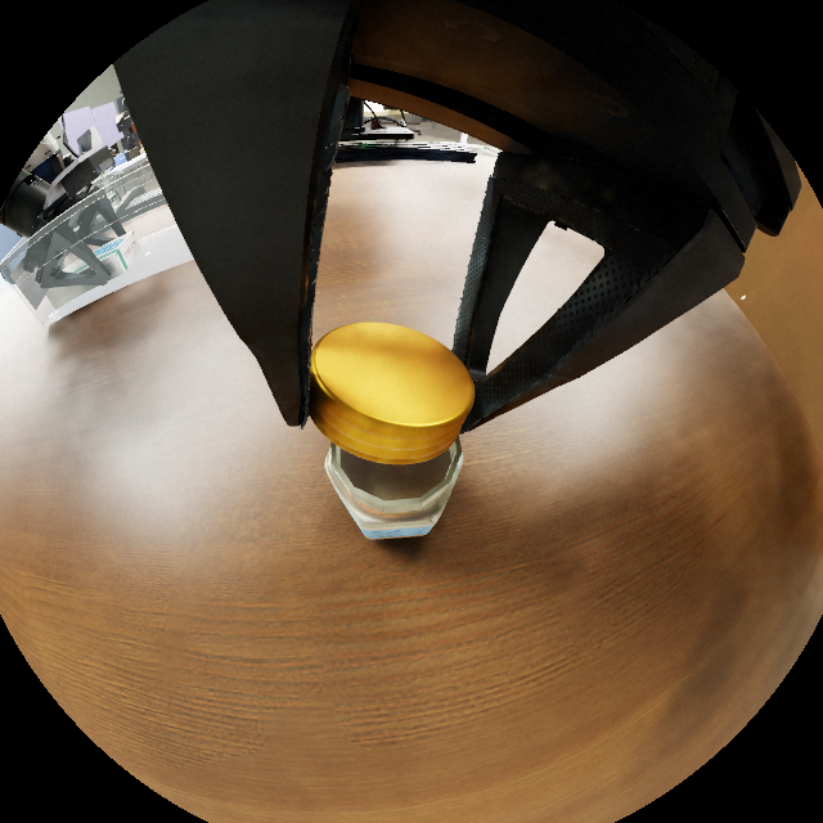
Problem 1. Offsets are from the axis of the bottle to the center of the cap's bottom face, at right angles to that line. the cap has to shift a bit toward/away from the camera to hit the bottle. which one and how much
toward, 8 mm
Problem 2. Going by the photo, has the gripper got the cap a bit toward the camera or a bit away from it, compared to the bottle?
A bit away from the camera, 8 mm.
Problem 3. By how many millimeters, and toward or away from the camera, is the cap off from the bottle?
8 mm away from the camera.
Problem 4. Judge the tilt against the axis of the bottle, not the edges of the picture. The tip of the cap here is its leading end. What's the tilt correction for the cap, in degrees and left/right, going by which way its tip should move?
12° right
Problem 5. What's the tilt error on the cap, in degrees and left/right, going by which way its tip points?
12° left
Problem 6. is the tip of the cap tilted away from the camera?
no
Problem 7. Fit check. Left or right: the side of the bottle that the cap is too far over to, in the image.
Left
